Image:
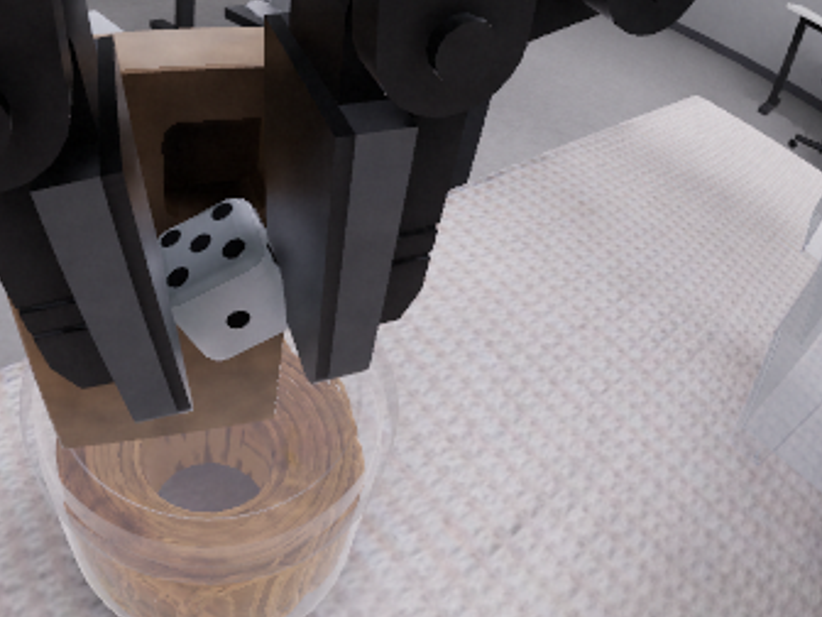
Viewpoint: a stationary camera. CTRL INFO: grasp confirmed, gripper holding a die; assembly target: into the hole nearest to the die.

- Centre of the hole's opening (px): [219, 170]
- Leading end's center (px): [216, 244]
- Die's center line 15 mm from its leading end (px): [237, 318]
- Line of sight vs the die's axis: 40°
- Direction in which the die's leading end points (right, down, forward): [-0.29, -0.62, 0.73]
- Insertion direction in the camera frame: [-0.29, -0.62, 0.72]
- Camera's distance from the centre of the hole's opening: 8.4 cm
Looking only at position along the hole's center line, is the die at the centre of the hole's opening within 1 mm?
No
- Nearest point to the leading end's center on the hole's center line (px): [225, 187]
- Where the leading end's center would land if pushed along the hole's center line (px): [211, 226]
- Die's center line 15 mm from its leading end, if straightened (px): [238, 318]
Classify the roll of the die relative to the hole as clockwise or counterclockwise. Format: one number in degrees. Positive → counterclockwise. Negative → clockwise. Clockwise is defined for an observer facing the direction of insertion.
27
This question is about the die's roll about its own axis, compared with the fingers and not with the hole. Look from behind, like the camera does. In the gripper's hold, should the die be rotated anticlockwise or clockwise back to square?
It should be rotated clockwise by 21 degrees.
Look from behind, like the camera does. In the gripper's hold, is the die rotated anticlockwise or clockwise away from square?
It's rotated anticlockwise by 21 degrees.
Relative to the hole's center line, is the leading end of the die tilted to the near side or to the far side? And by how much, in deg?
Far side, 1°
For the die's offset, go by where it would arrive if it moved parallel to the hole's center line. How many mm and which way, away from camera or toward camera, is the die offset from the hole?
9.2 mm away from the camera.
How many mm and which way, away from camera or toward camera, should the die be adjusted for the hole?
9.2 mm toward the camera.
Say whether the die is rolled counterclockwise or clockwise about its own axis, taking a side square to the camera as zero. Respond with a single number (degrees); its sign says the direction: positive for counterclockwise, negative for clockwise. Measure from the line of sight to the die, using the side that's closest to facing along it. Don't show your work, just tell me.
15
